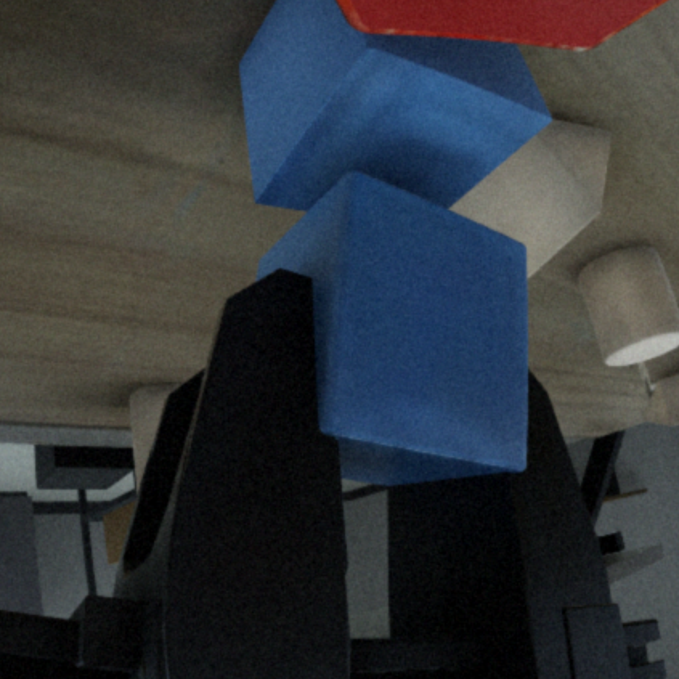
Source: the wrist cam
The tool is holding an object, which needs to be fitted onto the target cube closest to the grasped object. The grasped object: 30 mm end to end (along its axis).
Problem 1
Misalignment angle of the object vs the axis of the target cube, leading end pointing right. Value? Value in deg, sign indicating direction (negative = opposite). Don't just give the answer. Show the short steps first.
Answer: Leading end at (386, 249)
20 mm back along its center line: (374, 390)
If it were straight, that would be at (416, 387)
The difference has a component of 41.5 px left
At about 7.92 px/mm, that's 41.5 / 7.92 = 5.2 mm
Its back end leans asin(5.2 / 20) = 15° that way, so its leading end points right
=> 15
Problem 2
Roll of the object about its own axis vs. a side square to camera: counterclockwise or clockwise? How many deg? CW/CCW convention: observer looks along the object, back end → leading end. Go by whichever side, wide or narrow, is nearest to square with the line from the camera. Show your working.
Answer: Across its leading end, its midline runs from (297, 218) to (462, 278)
Square to the camera, that would run from (288, 243) to (483, 258)
So it's rolled about 30° clockwise
=> clockwise, 30 degrees
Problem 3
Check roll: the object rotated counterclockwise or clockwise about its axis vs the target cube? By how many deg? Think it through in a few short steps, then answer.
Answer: Across its leading end, its midline runs from (297, 218) to (462, 278)
Matched to the target cube, that would run from (298, 217) to (461, 279)
So it's rolled about 1° counterclockwise
=> counterclockwise, 1 degree
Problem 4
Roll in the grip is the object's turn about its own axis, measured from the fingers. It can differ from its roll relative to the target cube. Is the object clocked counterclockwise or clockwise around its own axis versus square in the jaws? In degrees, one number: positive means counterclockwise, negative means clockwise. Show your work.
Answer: Across its leading end, its midline runs from (297, 218) to (462, 278)
Square in the fingers, that would run from (297, 218) to (462, 279)
So it's rolled about 1° counterclockwise
=> 1
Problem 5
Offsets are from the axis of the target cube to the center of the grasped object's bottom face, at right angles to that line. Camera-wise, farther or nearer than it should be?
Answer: Farther
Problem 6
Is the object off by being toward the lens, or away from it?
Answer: Away from the lens, 9.2 mm.
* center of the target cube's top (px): (401, 158)
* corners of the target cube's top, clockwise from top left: (368, 46), (555, 120), (422, 233), (252, 204)
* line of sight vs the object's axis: 61 degrees
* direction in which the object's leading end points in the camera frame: [0.09, -0.95, 0.28]
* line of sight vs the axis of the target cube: 54 degrees
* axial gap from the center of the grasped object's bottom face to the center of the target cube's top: 7.7 mm
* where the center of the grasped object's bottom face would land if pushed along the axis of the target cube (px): (375, 204)
